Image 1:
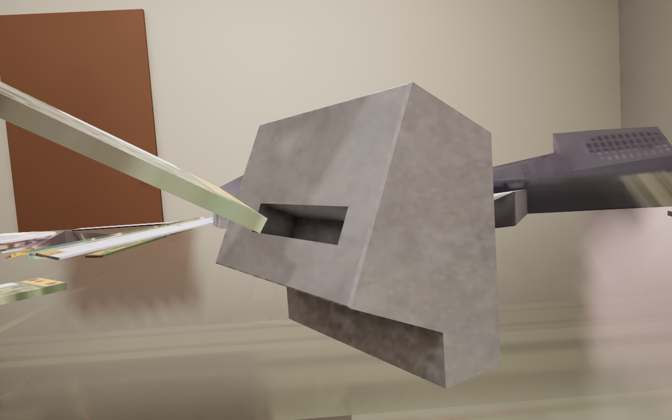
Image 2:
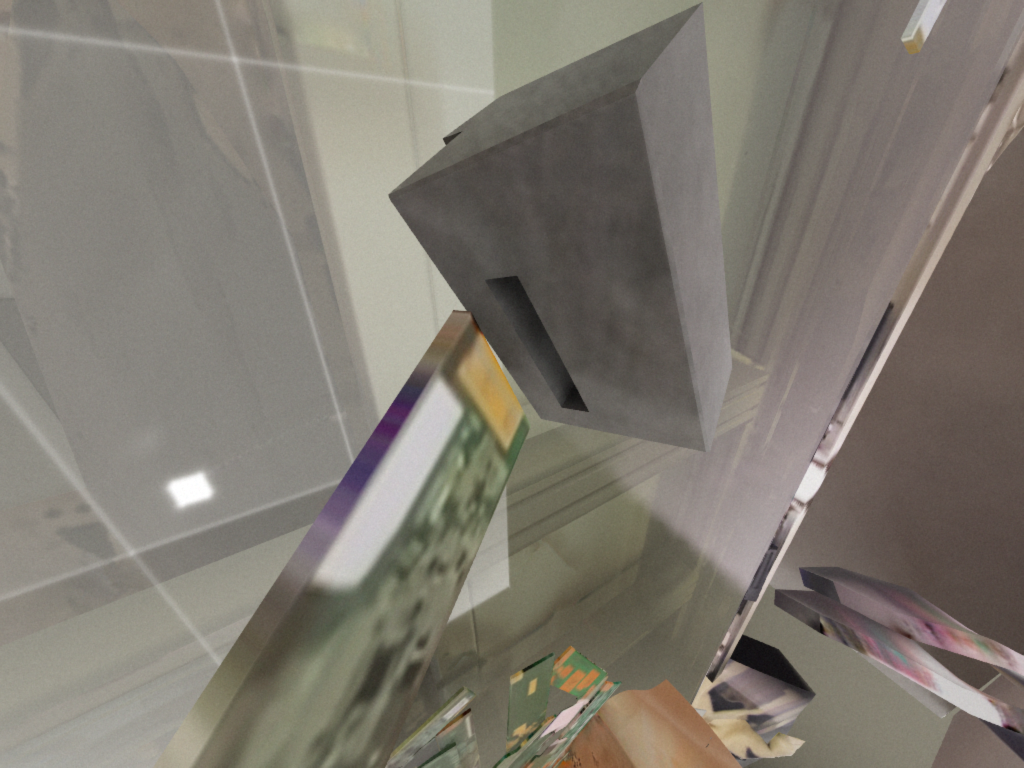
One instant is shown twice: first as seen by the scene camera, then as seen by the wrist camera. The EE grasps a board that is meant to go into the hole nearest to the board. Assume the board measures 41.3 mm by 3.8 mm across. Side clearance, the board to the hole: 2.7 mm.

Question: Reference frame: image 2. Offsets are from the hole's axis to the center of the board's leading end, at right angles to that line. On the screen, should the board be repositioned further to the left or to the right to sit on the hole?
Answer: It should be repositioned further to the right.
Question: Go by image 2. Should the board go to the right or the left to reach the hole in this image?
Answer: The right
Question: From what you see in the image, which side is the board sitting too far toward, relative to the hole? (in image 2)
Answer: The left
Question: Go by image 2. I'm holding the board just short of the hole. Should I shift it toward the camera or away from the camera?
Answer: I should shift it away from the camera.
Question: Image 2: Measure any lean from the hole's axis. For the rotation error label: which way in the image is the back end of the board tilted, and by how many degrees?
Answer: Right, 5°
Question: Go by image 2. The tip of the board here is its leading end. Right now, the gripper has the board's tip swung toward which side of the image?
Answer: Left
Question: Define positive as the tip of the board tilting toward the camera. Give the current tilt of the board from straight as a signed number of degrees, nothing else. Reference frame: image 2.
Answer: -2
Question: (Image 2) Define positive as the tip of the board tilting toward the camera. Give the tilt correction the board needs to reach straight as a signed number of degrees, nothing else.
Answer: 2
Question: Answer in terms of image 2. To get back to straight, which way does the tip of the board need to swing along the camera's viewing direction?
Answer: Toward the camera
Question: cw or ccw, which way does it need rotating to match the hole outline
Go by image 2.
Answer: ccw
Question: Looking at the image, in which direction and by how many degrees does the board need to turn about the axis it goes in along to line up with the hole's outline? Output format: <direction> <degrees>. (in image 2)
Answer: counterclockwise 12
